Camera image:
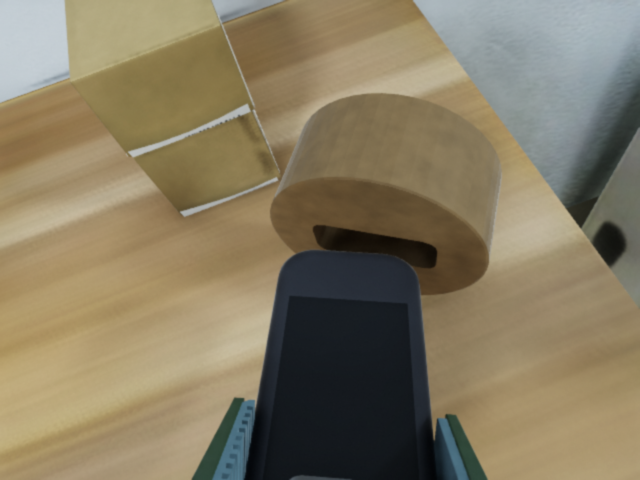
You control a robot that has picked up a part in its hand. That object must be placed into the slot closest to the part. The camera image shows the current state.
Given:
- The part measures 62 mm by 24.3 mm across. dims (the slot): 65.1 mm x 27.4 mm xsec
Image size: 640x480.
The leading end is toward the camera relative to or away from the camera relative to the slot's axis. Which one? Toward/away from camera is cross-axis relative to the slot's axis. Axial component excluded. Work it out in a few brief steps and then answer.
Leading end at x=348, y=263, slot at x=373, y=246
Gap along the axis ≈ 21.3 mm
Pushed straight in, it lands at x=360, y=225
Its miss has a component of 16.9 px toward the camera
Scale that way ≈ 0.95 px/mm
Offset = 16.9 / 0.95 = 17.8 mm
=> Toward
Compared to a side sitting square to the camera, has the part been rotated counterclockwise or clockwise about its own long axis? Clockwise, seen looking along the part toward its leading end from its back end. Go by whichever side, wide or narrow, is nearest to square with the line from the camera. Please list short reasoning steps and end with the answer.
Across its leading end, its midline runs from x=302, y=260 to x=395, y=266
Square to the camera, that would run from x=302, y=261 to x=395, y=265
So it's rolled about 2° clockwise
=> Clockwise
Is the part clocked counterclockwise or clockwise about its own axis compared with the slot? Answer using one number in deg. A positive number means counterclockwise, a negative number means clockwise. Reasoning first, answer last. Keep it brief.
Across its leading end, its midline runs from x=302, y=260 to x=395, y=266
Matched to the slot, that would run from x=303, y=264 to x=395, y=261
So it's rolled about 8° clockwise
=> -8
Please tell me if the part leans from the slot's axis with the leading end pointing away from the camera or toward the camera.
Away
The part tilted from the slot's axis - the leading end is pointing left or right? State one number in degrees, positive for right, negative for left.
-11
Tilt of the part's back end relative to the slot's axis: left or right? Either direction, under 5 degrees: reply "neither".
Right
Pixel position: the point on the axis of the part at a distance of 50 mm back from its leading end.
x=344, y=359
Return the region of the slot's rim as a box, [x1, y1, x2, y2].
[310, 222, 437, 270]
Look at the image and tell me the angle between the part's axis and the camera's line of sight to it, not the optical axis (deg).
49 degrees
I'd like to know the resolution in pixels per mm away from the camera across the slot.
0.9
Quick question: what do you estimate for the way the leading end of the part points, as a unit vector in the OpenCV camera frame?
[0.07, -0.72, 0.69]
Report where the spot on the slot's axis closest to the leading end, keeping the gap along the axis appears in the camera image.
x=363, y=283
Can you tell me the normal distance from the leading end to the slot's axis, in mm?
20.2 mm
